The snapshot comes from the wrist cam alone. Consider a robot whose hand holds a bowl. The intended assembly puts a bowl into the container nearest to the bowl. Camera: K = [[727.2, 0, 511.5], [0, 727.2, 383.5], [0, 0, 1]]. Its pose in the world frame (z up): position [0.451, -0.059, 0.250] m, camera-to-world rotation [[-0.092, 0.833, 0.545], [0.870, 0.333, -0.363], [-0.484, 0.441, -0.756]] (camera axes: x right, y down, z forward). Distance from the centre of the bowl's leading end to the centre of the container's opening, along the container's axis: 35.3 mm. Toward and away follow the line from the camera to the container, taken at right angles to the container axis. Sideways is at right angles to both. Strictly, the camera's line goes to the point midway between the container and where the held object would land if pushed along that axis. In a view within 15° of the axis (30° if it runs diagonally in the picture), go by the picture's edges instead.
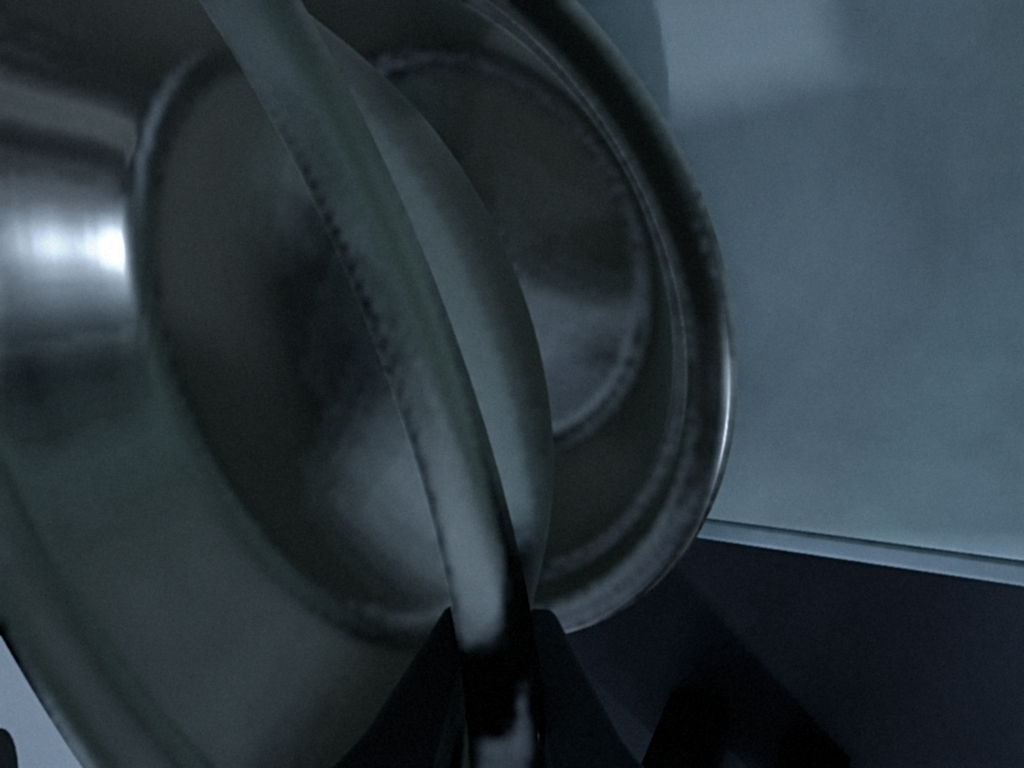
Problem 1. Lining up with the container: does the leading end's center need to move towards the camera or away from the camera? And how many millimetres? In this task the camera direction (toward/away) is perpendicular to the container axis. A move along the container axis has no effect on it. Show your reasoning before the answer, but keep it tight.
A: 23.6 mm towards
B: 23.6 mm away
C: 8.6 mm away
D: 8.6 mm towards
Leading end at [312, 369], container at [343, 339]
Gap along the axis ≈ 35.3 mm
Pushed straight in, it lands at [391, 320]
Its miss has a component of 50.4 px towards the camera
Scale that way ≈ 2.14 px/mm
Offset = 50.4 / 2.14 = 23.6 mm
Final answer: B
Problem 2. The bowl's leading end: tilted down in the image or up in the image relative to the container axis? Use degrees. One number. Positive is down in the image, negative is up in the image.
+10
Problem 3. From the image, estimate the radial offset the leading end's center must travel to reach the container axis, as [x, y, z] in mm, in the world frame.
[13.5, -19.4, 0.0]
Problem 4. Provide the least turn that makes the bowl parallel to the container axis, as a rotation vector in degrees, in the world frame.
[-10, 5, 0]
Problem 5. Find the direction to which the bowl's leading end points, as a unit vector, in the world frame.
[0.08, 0.17, -0.98]
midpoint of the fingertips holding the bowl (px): [499, 639]
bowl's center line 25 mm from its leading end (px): [230, 399]
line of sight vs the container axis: 49 degrees
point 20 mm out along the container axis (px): [300, 364]
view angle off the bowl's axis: 57 degrees
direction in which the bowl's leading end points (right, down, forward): [0.61, -0.31, 0.73]
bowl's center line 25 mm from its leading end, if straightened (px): [242, 412]
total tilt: 11 degrees
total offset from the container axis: 23.7 mm
